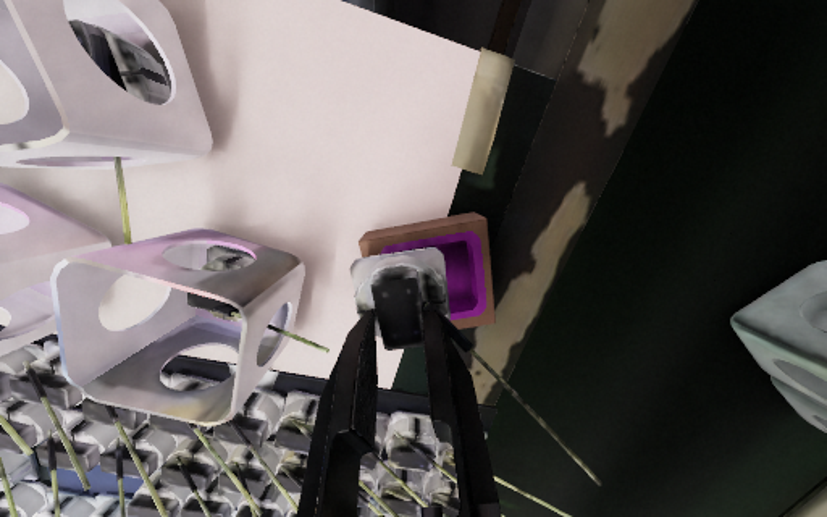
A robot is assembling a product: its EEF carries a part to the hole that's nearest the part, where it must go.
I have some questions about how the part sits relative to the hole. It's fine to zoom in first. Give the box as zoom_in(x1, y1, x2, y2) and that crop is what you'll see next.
zoom_in(220, 140, 510, 430)
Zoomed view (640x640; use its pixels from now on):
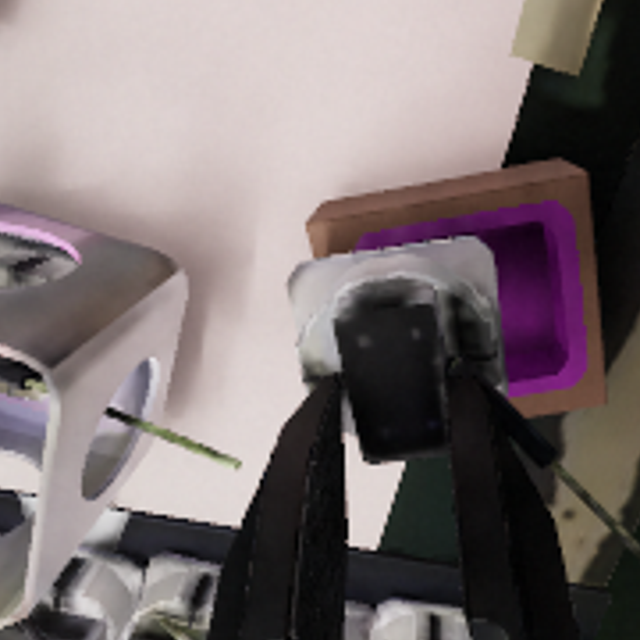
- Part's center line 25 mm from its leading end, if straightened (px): (397, 386)
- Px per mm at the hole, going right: 3.4
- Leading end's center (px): (401, 334)
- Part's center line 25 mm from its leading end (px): (398, 385)
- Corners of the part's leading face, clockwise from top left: (283, 261), (490, 231), (509, 401), (322, 427)
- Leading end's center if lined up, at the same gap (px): (480, 341)

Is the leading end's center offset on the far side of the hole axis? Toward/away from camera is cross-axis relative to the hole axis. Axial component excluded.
No

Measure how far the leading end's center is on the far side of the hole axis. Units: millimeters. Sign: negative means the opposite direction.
-3.6
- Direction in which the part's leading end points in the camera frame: [-0.01, -0.30, 0.95]
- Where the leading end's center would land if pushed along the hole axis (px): (403, 308)
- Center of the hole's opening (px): (473, 314)

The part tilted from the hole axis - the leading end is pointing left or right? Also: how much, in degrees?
0 degrees
